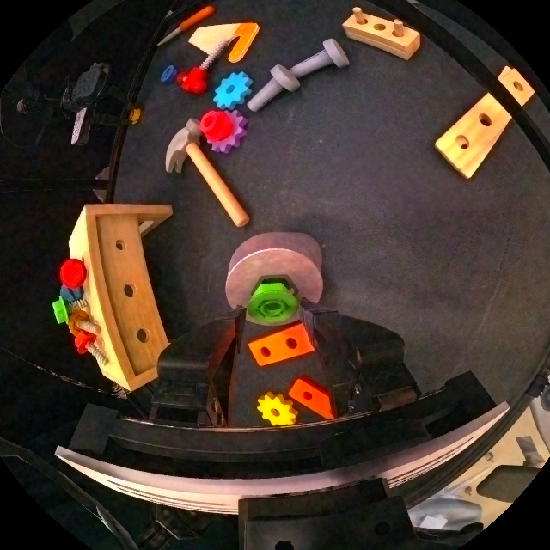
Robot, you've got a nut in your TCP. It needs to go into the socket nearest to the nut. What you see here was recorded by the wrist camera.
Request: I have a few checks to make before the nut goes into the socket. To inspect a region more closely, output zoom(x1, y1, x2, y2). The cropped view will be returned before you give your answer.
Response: zoom(220, 240, 320, 340)
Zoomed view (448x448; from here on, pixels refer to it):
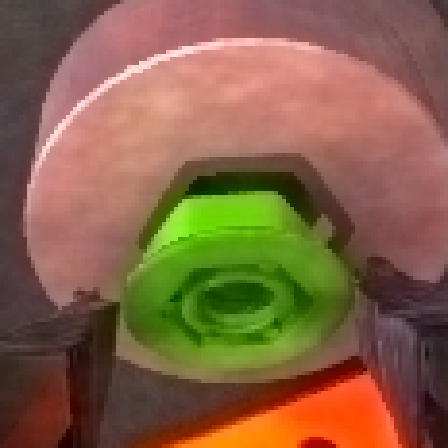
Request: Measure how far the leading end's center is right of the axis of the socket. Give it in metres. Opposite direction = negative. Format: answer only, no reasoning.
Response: -0.0025
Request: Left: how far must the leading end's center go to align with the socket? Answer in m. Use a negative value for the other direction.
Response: -0.0025
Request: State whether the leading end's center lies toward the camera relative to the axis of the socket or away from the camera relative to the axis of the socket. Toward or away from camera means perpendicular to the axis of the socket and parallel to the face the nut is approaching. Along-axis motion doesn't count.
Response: toward
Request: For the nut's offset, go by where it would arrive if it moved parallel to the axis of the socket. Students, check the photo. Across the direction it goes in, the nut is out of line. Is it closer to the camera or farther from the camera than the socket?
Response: Closer
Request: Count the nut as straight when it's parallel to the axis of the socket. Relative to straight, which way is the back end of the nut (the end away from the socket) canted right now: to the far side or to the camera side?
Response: Far side
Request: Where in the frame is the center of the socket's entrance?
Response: (246, 236)
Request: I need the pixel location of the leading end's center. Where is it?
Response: (231, 245)
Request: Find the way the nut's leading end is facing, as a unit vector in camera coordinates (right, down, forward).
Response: [-0.08, -0.70, 0.70]
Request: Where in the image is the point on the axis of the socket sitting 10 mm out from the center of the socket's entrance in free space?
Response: (250, 276)
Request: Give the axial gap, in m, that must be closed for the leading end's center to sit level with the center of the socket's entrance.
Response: 0.0044 m
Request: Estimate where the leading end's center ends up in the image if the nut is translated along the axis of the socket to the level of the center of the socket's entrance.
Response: (230, 228)
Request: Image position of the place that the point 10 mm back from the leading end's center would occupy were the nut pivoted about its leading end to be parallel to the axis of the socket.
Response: (235, 288)
